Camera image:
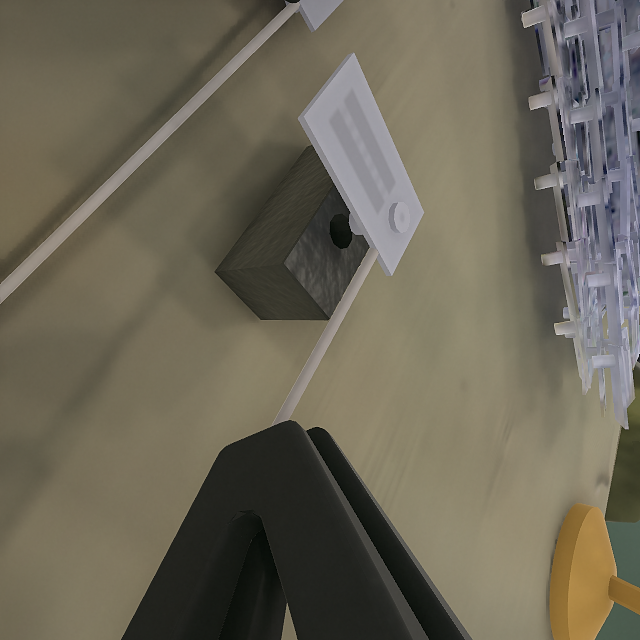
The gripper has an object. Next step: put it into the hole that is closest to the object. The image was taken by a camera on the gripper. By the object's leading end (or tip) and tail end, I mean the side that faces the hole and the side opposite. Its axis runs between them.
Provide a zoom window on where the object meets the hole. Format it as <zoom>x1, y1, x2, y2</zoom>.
<zoom>300, 170, 430, 300</zoom>
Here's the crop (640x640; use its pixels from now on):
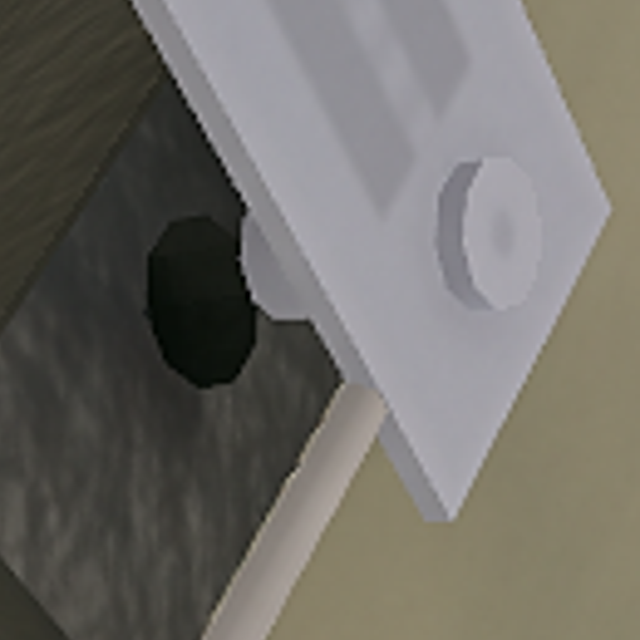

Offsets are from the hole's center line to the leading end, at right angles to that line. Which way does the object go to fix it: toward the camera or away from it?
Toward the camera, 2.3 mm.

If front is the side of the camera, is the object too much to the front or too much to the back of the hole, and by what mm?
Too much to the back, 2.3 mm.

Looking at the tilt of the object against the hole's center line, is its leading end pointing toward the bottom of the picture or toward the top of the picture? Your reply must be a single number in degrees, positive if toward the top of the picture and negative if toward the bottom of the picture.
4

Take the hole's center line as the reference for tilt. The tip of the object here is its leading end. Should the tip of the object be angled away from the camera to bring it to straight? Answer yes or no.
yes

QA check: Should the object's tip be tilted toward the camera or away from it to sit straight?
The tip should be tilted 3° away from the camera.

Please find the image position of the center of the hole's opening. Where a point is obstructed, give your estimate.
[203, 302]

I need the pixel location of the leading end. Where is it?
[279, 253]

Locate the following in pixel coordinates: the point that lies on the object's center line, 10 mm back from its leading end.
[465, 236]

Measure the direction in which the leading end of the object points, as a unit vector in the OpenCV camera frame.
[-0.76, -0.06, 0.64]

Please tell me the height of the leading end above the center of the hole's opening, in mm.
3.1 mm

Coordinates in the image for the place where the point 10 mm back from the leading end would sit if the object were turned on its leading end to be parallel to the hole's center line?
[457, 221]

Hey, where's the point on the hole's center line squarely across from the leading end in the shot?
[254, 293]

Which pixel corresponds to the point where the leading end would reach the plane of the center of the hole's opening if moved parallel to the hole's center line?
[228, 262]
